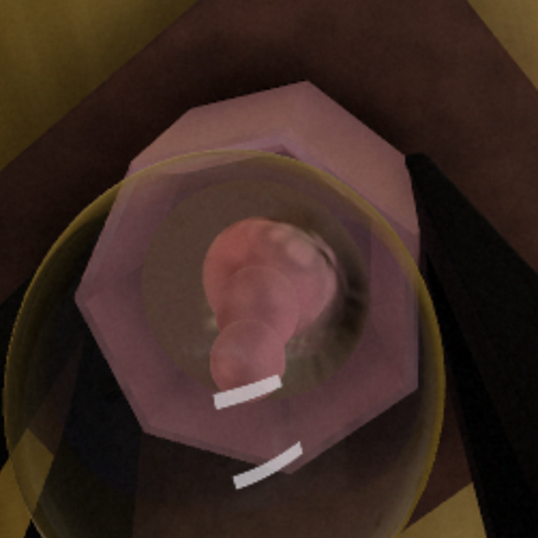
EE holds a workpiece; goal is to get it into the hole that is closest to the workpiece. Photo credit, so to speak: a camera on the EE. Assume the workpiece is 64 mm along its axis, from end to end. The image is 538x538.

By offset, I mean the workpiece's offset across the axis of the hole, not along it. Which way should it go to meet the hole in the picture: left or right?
Left

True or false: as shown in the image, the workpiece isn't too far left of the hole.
True

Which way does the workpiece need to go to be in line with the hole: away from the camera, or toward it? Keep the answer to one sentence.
It needs to go away from the camera.

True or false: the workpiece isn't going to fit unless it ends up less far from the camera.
False

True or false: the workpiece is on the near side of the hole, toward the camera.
True

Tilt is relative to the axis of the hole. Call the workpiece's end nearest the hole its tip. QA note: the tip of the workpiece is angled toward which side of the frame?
Right

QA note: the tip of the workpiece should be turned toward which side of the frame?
Left
